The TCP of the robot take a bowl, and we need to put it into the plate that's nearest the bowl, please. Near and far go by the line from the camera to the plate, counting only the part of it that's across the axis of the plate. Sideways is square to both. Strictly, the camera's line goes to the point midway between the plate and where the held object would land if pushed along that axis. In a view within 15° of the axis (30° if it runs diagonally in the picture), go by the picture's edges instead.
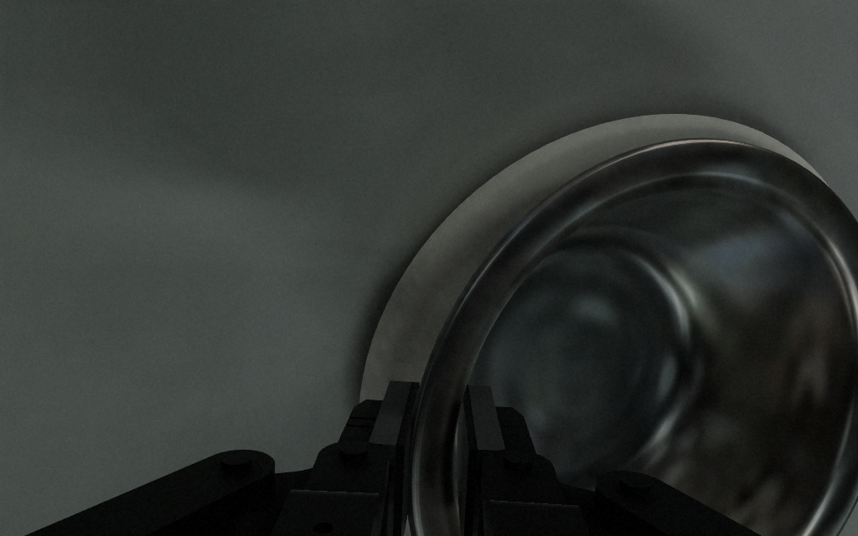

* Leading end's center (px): (574, 367)
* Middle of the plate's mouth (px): (633, 390)
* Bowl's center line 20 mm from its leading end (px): (614, 391)
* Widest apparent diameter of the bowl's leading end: 259 px
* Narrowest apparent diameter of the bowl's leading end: 212 px
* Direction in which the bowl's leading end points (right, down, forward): [-0.34, -0.19, 0.92]
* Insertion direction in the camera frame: [-0.24, -0.35, 0.91]
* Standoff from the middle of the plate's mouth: 8.7 mm
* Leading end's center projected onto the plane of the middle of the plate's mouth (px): (562, 353)
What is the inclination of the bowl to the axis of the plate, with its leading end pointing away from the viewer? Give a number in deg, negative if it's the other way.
2
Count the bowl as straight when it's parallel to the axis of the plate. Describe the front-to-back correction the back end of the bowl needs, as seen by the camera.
Leaning away from the camera
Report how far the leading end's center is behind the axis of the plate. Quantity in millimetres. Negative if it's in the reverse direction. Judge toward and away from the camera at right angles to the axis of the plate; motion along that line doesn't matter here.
-30.5
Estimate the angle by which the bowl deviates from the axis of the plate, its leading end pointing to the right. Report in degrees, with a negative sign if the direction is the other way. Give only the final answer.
-10
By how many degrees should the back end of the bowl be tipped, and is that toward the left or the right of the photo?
10°, toward the left.
